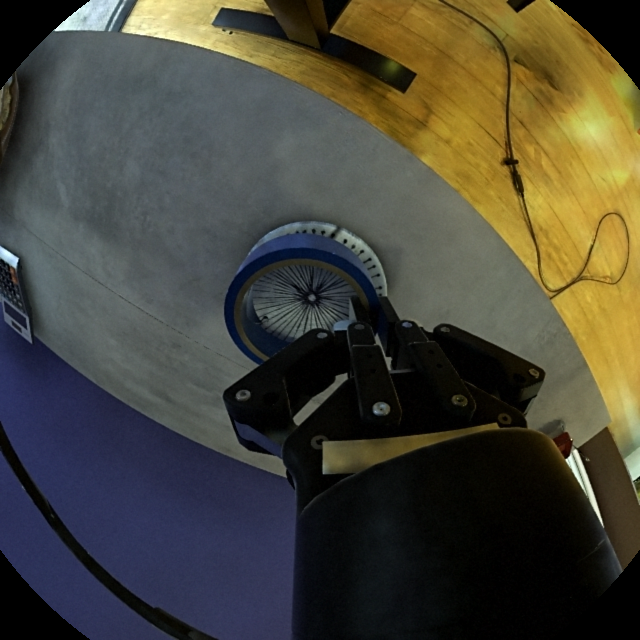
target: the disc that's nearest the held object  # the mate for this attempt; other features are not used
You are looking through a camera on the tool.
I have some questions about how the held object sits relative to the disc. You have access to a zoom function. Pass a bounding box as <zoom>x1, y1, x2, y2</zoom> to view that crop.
<zoom>220, 160, 530, 470</zoom>
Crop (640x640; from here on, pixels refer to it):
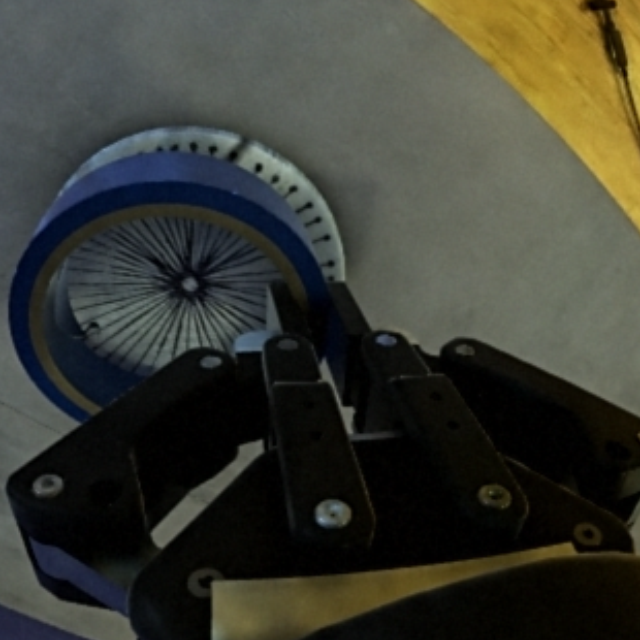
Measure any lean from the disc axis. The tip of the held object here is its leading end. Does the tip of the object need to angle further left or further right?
Further right
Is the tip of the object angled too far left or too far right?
Too far left
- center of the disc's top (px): [188, 283]
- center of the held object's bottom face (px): [171, 292]
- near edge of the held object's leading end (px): [204, 154]
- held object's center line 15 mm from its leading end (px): [169, 318]
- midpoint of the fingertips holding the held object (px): [305, 312]
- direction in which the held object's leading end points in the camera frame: [-0.02, -0.58, 0.81]
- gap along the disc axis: 7 mm
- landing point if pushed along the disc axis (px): [174, 281]
